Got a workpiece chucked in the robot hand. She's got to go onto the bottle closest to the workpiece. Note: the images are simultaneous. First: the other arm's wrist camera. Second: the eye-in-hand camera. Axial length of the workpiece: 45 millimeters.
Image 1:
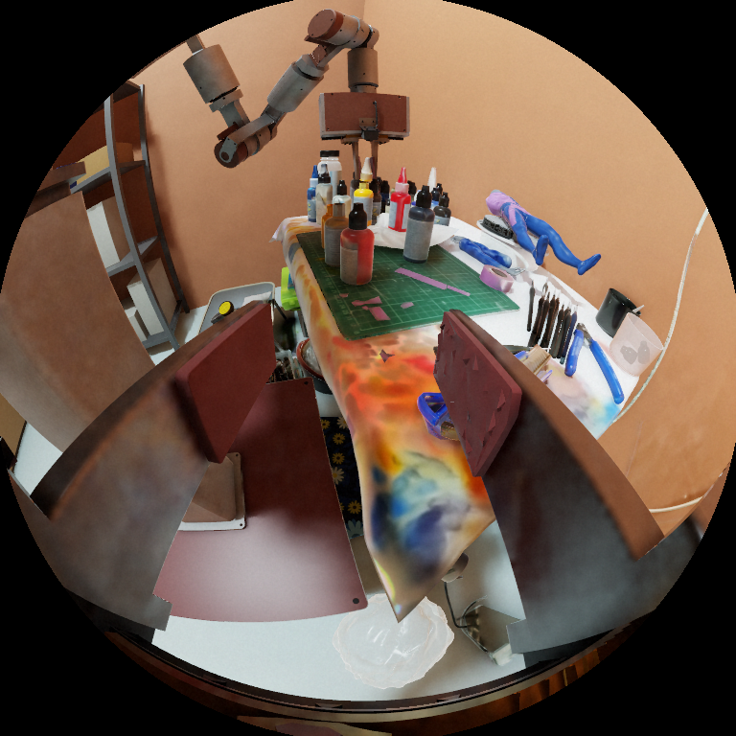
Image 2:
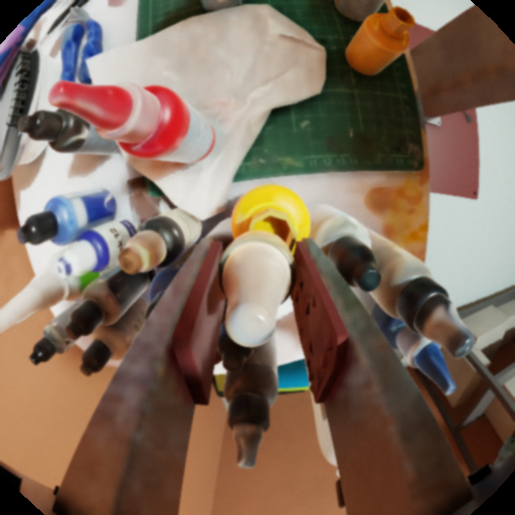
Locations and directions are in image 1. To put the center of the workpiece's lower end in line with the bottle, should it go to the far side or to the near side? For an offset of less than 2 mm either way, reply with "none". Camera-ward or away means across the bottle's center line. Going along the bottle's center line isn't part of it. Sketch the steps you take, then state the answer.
Image 1: leading end at (365, 180), bottle at (364, 182)
Image 2: leading end at (258, 263), bottle at (271, 236)
Let g be the gap along the axis, d the offset away from image 1's camera, and s the offset to the right in image 1
s ≈ 2.4 mm
In image 1 it looks 5.6 mm out along the axis: 0.99 g + 0.11 d = 5.6
In image 2 it looks 8.7 mm out along the axis: 0.25 g + 0.92 d - 0.3 s = 8.7
Solving: g = 4.7 mm, d = 9.0 mm
=> near side
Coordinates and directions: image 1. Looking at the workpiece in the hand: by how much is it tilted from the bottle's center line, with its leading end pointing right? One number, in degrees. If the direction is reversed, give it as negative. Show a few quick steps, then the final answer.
Leading end at (365, 180)
30 mm back along its center line: (367, 165)
If it were straight, that would be at (366, 164)
The difference has a component of 0.5 px right
At about 0.57 px/mm, that's 0.5 / 0.57 = 0.9 mm
Its rear end leans asin(0.9 / 30) = 2° that way, so its leading end points left
=> -2
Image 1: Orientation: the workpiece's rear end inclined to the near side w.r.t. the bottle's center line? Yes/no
yes
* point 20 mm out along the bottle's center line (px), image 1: (364, 172)
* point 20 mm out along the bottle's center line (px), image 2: (273, 255)
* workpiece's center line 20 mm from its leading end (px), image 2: (256, 280)
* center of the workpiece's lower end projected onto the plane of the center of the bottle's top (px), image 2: (258, 259)
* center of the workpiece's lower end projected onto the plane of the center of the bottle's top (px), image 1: (365, 182)
